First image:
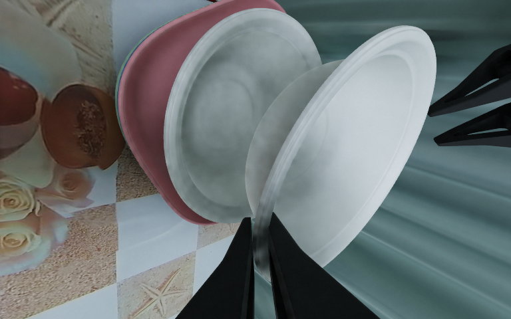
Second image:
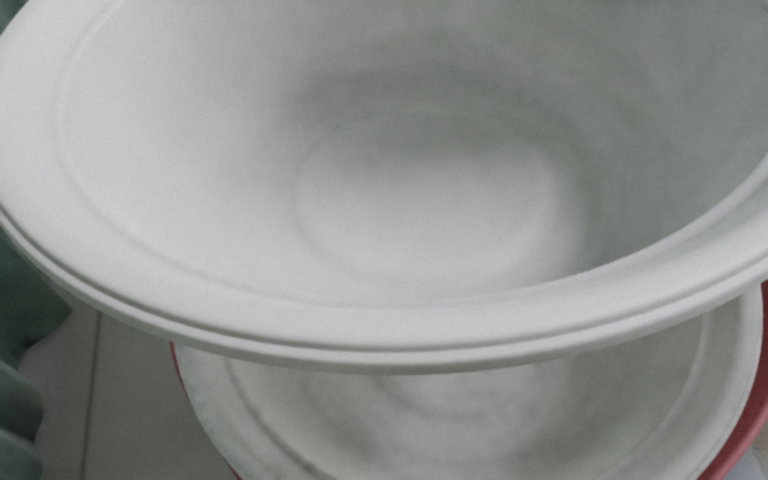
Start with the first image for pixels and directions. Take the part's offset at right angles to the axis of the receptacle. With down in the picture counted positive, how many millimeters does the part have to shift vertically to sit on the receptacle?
-1.4 mm
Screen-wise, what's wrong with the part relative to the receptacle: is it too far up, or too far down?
It's too far down on the screen.
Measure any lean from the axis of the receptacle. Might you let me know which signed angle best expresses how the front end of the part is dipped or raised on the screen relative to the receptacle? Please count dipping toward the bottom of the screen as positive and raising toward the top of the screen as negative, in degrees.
-8°
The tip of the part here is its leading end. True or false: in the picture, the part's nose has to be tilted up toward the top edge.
False
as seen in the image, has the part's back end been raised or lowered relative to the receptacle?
it's been lowered.
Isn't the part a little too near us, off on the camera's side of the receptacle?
No
